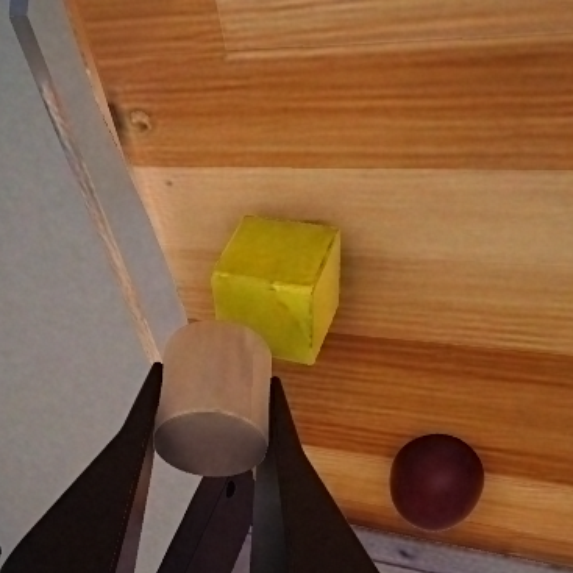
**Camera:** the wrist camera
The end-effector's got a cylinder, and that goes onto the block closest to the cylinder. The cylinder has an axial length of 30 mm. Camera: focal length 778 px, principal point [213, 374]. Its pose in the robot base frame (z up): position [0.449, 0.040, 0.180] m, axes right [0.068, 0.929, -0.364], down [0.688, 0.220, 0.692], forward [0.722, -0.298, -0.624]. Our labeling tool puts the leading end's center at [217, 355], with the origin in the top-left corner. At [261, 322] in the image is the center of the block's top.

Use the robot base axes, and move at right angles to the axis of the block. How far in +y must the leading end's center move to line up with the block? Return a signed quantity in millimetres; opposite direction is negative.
6.9
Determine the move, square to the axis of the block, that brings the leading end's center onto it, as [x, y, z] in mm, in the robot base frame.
[0.7, 6.9, 0.0]
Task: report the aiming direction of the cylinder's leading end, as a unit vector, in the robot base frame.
[-0.06, -0.30, -0.95]
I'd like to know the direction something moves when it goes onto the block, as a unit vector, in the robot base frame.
[0.00, 0.00, -1.00]
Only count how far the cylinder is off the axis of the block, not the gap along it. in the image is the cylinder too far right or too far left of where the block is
too far left
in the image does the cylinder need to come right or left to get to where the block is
right
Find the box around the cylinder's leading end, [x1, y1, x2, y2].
[164, 317, 271, 388]
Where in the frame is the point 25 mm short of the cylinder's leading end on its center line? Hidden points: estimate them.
[211, 430]
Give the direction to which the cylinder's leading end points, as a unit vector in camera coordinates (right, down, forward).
[0.07, -0.76, 0.64]
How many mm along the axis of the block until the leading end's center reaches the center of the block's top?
16.4 mm
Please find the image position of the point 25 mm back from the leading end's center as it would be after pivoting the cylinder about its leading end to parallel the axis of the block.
[181, 423]
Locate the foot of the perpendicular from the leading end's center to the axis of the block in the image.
[241, 362]
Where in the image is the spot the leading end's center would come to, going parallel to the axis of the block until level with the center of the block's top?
[238, 315]
